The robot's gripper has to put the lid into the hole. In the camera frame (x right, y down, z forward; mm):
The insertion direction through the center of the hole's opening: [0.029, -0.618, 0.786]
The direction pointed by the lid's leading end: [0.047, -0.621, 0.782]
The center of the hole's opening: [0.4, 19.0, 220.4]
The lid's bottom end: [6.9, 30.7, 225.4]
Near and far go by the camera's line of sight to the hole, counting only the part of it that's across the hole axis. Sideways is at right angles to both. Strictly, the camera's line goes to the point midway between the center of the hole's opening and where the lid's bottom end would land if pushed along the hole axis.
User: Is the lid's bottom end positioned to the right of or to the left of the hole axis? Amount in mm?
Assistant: 6.7 mm right
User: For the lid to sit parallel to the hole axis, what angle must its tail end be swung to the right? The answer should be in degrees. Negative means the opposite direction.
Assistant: 1
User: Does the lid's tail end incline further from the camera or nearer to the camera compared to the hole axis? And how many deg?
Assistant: 0°
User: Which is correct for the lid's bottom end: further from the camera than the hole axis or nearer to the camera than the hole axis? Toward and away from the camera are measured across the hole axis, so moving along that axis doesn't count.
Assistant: further
